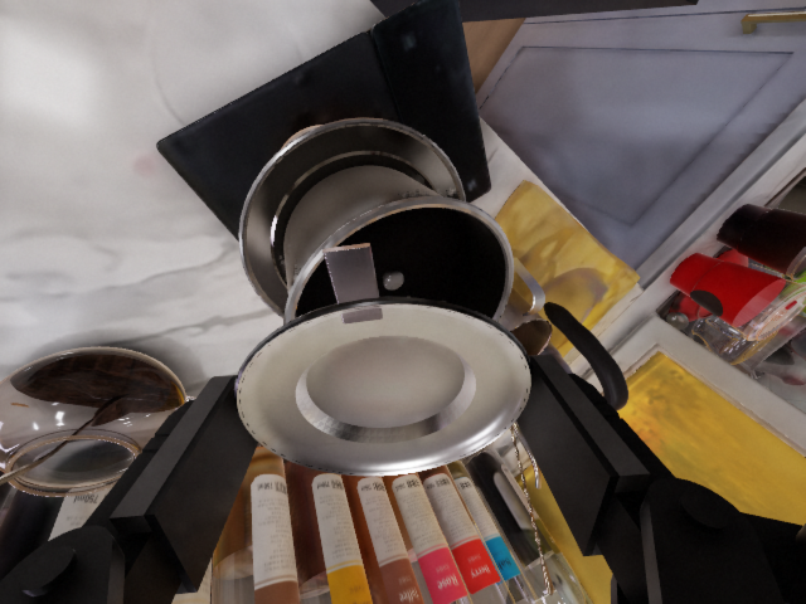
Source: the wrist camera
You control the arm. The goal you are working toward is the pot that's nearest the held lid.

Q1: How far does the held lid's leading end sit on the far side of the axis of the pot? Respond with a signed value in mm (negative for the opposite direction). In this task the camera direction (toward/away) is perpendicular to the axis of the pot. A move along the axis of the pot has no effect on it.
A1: 0.6
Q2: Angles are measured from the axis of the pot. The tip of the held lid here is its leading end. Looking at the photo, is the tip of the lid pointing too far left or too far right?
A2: It's pointing too far right.
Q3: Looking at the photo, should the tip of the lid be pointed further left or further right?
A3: It should be pointed further left.
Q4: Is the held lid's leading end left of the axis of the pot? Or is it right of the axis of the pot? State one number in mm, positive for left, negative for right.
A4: 15.1
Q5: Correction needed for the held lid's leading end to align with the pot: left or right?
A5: Right
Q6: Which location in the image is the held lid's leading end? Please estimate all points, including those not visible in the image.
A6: [386, 380]
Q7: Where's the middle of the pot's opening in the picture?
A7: [412, 317]
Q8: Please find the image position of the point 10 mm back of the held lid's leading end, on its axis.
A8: [388, 413]
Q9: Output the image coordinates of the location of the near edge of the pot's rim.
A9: [369, 224]
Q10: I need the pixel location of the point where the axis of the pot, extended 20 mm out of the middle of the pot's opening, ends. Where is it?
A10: [441, 363]
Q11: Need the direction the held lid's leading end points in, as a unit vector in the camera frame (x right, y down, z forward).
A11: [-0.08, -0.64, 0.77]
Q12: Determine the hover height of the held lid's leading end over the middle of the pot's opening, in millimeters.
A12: 15.5 mm
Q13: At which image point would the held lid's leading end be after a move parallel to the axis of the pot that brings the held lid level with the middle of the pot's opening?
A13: [369, 342]
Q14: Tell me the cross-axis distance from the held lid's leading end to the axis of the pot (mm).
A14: 15.1 mm
